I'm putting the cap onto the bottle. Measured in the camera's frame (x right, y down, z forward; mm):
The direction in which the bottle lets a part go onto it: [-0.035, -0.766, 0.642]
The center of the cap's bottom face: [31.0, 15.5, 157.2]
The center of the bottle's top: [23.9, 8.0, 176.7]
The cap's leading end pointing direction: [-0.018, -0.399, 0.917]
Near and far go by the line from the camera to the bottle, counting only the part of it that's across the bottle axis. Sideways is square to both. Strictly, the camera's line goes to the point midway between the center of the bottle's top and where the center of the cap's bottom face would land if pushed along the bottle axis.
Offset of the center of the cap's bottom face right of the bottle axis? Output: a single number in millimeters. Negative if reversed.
8.5
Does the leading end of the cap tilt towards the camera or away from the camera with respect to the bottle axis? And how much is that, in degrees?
Away, 26.1°
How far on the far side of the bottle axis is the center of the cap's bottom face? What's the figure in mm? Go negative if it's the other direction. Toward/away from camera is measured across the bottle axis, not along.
-8.5
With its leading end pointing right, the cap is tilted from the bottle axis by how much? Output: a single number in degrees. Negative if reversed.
-5.0
